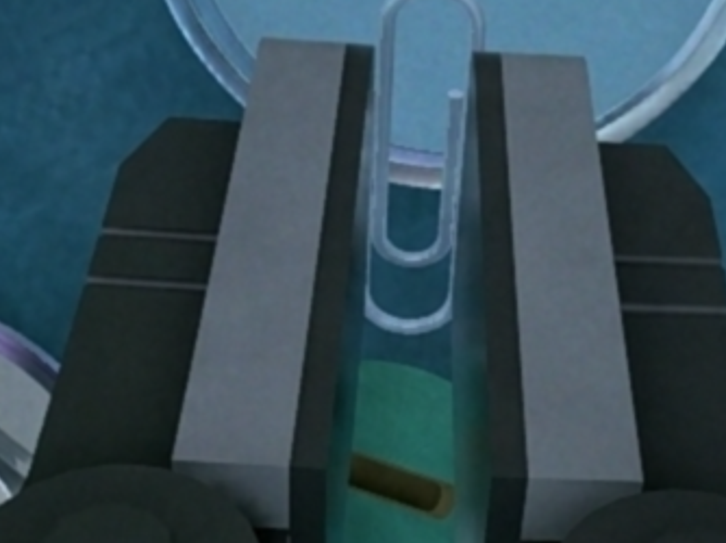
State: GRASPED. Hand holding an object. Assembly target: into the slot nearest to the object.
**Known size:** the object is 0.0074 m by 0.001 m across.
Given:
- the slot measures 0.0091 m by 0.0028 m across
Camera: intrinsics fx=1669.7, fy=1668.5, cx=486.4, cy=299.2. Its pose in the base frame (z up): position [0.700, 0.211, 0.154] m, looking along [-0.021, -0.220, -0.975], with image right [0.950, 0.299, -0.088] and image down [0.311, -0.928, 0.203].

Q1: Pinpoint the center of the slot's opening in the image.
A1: (380, 479)

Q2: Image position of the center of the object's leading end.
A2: (406, 331)

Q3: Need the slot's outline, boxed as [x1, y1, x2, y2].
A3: [315, 445, 444, 514]

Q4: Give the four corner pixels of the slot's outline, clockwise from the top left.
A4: (327, 445), (444, 485), (434, 514), (315, 473)

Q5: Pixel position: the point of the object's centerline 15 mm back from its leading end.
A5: (416, 156)

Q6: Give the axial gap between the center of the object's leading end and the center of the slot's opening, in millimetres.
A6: 11.8

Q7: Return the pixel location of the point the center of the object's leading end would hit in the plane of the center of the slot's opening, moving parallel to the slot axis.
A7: (378, 433)

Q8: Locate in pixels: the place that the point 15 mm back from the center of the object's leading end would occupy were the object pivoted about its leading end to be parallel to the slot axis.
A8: (448, 177)

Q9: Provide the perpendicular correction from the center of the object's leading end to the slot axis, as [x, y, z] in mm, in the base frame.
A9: [1.4, -2.2, 3.3]

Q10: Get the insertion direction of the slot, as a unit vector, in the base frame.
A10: [-0.01, -0.83, -0.55]

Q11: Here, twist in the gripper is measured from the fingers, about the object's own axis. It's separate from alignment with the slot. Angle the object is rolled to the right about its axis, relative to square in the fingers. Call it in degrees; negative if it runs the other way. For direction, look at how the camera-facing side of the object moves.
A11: -1

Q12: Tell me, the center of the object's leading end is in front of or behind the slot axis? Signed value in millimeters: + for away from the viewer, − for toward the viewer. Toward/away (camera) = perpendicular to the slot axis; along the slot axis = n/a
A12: 4.0

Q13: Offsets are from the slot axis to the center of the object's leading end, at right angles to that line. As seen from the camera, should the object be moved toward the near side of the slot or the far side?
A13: near

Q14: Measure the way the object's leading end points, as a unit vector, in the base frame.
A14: [0.15, -0.87, -0.48]

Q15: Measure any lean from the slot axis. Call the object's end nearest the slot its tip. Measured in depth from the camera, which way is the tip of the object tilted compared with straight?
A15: Toward the camera

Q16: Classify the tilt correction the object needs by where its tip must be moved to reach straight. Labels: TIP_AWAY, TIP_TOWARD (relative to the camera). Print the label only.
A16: TIP_AWAY

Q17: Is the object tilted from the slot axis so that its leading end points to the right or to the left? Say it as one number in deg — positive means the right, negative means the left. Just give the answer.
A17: 9

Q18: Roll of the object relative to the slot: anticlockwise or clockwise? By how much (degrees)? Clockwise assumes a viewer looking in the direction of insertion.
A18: 13° anticlockwise

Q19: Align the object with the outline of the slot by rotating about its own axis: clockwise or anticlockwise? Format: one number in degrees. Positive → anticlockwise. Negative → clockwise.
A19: -13
